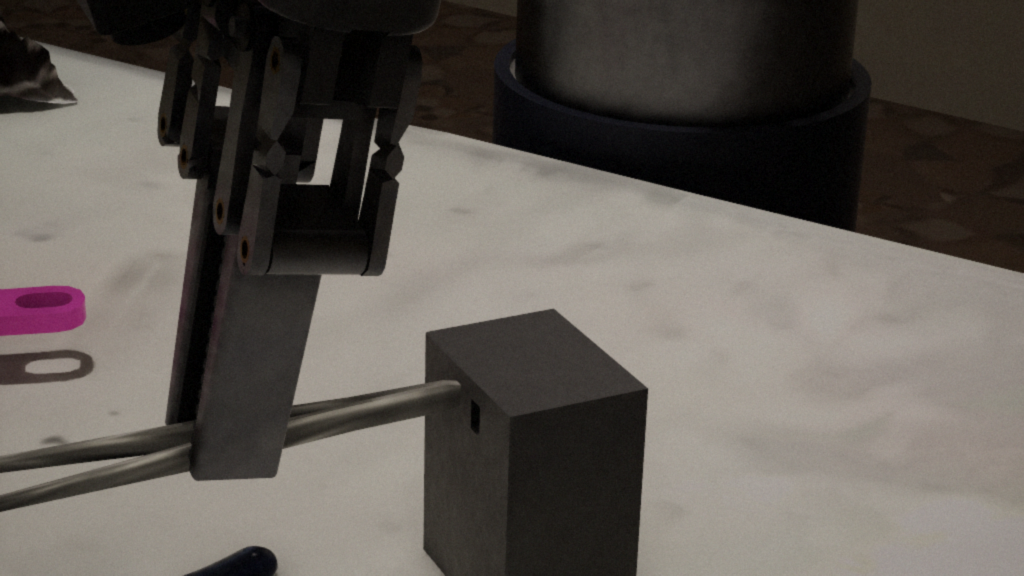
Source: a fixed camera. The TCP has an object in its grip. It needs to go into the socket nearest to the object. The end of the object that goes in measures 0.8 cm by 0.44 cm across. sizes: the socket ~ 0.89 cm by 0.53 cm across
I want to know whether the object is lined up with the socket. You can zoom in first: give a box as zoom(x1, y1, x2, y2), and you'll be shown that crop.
zoom(360, 300, 520, 460)
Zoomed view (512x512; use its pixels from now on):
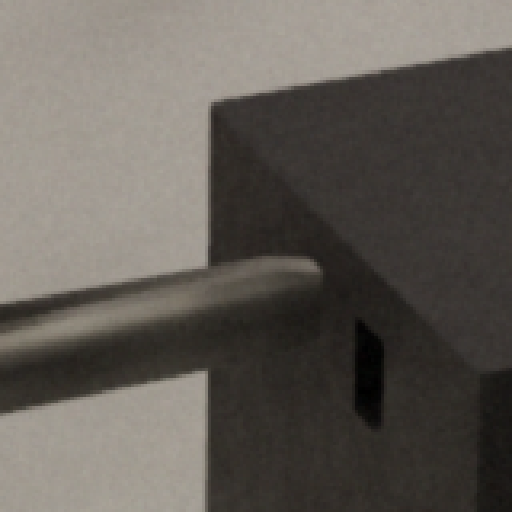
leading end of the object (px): (315, 297)
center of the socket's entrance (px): (368, 377)
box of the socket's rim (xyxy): [354, 315, 383, 439]
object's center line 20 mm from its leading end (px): (88, 342)
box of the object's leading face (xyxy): [307, 253, 323, 340]
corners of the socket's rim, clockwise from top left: (356, 315), (383, 343), (381, 439), (354, 411)
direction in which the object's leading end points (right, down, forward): [0.90, -0.16, 0.40]
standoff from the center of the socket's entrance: 3.3 mm
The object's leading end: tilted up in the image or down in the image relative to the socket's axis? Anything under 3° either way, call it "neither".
neither
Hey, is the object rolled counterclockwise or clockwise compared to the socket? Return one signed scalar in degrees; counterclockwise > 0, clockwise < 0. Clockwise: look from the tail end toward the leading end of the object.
-4
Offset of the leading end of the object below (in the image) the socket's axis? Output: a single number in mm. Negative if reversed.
-7.3
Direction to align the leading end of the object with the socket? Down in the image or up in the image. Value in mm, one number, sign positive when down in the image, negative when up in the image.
7.3
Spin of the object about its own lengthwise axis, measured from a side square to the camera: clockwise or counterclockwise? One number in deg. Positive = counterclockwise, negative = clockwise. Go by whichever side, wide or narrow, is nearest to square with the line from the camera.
-34
